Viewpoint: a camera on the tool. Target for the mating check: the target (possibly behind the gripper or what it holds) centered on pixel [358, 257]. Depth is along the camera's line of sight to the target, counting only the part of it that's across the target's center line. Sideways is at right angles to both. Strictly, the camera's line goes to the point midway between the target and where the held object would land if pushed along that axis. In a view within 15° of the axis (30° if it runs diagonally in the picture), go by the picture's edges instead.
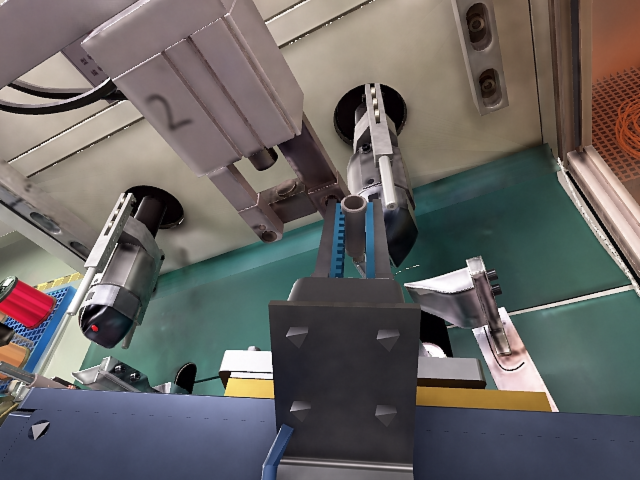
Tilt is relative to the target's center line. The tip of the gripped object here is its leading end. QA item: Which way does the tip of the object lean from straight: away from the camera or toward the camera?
The tip leans 9° away from the camera.
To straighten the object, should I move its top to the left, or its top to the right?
Top to the left
